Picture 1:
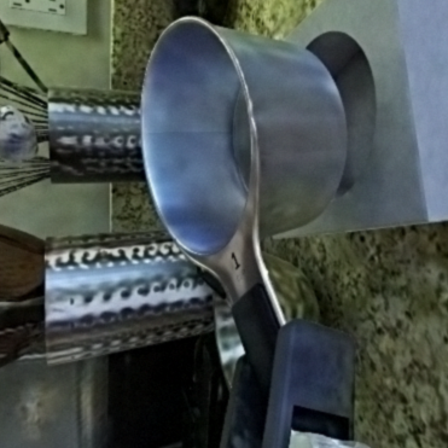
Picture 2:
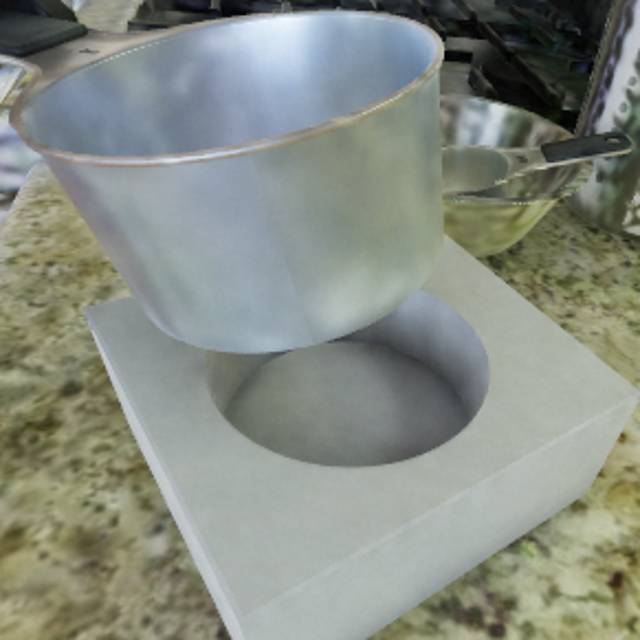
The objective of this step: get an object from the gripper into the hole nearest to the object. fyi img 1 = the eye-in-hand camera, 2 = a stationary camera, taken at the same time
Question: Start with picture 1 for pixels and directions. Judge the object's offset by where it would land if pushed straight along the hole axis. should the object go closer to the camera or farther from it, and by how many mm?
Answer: farther from the camera, 13.7 mm

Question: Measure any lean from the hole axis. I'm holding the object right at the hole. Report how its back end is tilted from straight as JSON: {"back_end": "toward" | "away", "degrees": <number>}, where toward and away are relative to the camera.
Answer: {"back_end": "toward", "degrees": 12}

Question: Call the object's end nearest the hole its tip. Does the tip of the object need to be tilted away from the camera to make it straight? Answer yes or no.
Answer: no

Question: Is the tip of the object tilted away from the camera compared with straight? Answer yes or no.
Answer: yes

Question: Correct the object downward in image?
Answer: No

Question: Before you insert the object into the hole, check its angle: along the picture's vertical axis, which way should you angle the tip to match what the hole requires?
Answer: Down

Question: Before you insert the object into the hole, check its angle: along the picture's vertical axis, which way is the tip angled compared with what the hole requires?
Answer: Up
